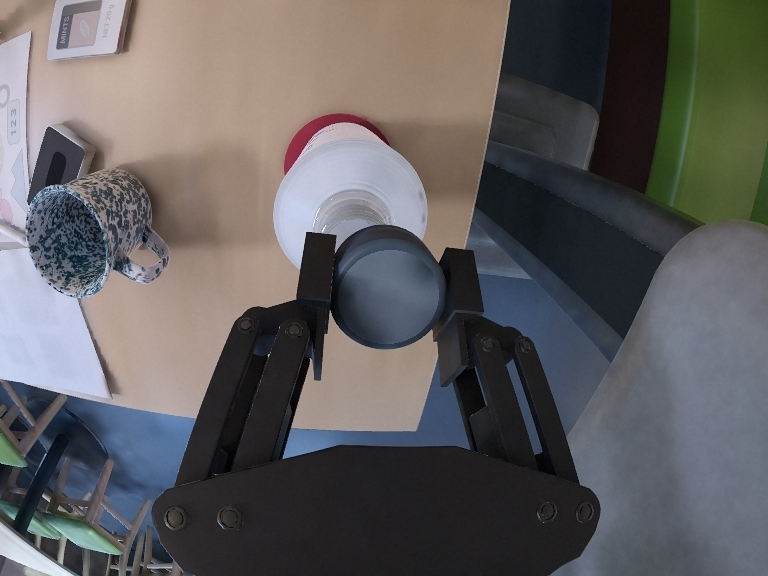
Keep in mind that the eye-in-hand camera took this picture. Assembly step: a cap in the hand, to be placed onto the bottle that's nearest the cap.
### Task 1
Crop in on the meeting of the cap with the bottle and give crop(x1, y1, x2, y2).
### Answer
crop(270, 140, 490, 360)
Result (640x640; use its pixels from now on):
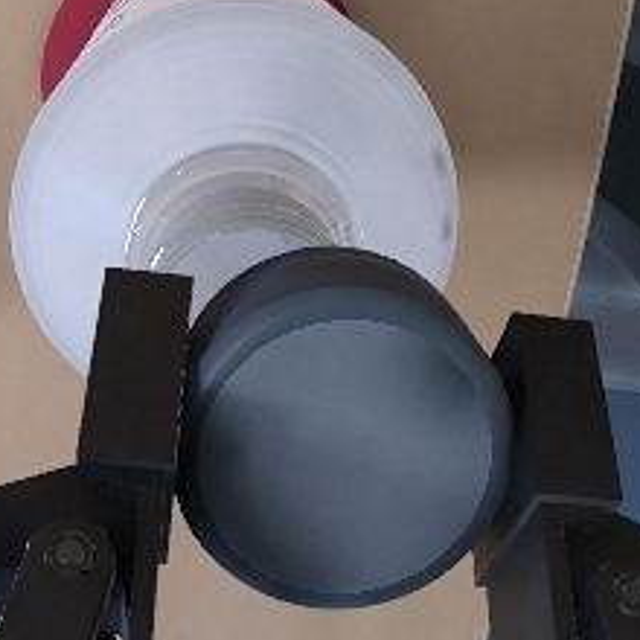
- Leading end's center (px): (327,395)
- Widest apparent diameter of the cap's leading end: 305 px
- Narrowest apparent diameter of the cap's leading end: 286 px
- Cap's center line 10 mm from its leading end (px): (337,431)
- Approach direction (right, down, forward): [-0.12, -0.47, 0.87]
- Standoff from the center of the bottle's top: 17.2 mm
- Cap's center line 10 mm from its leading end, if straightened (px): (339,444)
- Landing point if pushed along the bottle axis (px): (309,329)
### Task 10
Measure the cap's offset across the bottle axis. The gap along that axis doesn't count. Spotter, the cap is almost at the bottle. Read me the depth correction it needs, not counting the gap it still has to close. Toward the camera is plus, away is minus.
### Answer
+2.0 mm
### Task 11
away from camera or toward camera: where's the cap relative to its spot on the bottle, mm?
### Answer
away from camera, 2.0 mm
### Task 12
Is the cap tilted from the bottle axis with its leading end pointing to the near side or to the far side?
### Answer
Far side
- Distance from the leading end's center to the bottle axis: 6.7 mm
